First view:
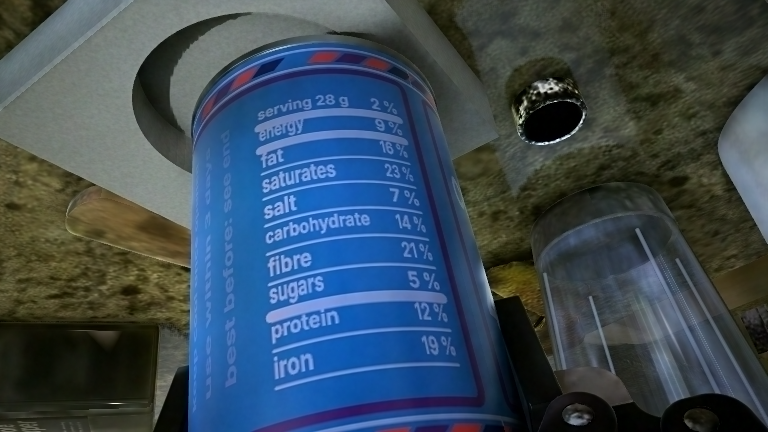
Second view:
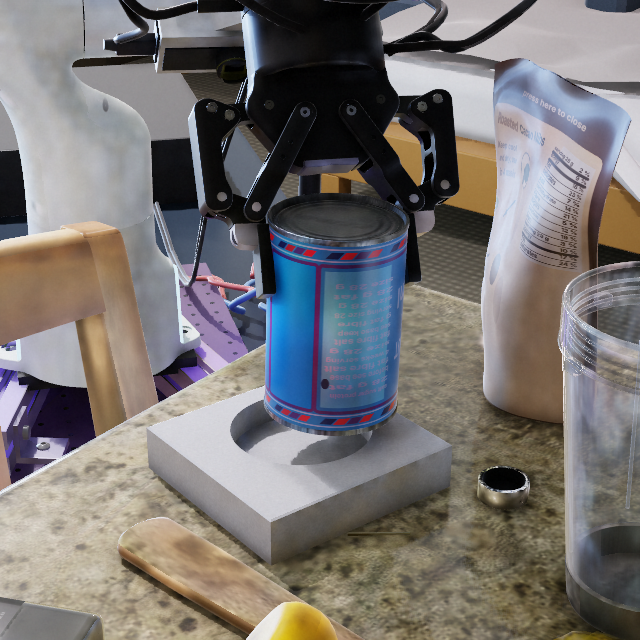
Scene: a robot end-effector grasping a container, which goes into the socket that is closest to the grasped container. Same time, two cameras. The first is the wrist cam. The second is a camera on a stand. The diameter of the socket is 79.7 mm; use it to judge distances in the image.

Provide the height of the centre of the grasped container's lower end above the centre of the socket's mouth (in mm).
12.9 mm
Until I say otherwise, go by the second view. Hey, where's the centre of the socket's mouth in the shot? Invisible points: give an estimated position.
(301,427)
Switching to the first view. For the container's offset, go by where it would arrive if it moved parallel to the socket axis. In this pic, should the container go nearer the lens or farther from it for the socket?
Farther
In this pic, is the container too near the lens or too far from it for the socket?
Too near
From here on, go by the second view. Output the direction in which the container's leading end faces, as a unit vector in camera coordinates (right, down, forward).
[-0.03, 0.91, 0.41]
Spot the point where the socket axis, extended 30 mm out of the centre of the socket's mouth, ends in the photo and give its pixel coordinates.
(301,380)
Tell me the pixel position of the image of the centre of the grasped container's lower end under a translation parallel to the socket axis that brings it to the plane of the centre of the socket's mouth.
(330,423)
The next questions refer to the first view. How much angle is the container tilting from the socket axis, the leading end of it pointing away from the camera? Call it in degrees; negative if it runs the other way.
+1.2
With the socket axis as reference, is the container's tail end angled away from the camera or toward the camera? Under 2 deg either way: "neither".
neither
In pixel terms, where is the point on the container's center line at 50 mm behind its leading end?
(337,272)
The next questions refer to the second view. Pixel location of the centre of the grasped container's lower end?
(330,403)
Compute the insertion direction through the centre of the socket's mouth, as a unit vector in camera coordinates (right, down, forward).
[0.00, 0.90, 0.43]
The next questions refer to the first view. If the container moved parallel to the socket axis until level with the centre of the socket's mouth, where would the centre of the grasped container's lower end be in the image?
(315,102)
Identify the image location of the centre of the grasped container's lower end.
(318,132)
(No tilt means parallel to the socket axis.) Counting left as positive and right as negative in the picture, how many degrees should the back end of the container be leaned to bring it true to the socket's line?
1.8°
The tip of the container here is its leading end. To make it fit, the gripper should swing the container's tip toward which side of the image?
Right
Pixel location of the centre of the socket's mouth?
(264,114)
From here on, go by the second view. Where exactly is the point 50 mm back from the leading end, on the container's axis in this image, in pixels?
(334,322)
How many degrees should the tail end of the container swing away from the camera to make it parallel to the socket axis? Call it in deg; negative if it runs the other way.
-1.2
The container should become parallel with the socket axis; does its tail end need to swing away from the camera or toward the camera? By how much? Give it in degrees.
Toward, 1.2 deg
